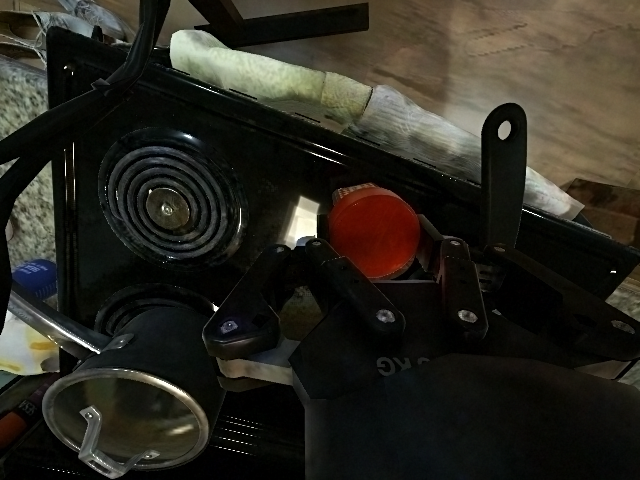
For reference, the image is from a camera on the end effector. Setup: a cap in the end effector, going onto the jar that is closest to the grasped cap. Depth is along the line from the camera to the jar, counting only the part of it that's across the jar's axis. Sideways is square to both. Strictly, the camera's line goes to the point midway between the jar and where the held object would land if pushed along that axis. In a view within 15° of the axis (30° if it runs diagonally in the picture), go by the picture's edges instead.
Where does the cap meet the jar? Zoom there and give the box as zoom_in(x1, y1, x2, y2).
zoom_in(250, 110, 450, 310)
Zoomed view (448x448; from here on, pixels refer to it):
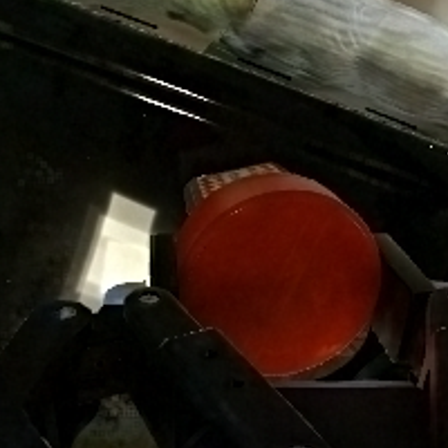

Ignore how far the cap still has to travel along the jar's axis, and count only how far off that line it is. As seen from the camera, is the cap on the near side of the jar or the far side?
near

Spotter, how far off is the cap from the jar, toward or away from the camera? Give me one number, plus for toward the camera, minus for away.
+25.8 mm

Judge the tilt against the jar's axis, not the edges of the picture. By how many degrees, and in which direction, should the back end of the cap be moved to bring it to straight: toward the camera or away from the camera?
5°, toward the camera

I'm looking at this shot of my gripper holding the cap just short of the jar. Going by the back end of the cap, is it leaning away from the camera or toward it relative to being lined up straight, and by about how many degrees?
Away from the camera, 5°

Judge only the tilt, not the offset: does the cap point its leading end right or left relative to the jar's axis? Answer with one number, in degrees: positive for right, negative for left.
0

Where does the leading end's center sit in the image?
[264, 263]

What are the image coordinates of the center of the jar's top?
[296, 318]

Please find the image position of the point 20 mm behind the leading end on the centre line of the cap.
[280, 290]

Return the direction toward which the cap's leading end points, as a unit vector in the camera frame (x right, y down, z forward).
[-0.04, -0.42, 0.91]

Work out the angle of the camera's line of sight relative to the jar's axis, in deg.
27 degrees

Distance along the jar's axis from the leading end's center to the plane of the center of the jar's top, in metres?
0.0082 m

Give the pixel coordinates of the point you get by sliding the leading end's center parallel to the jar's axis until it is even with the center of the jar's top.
[259, 255]
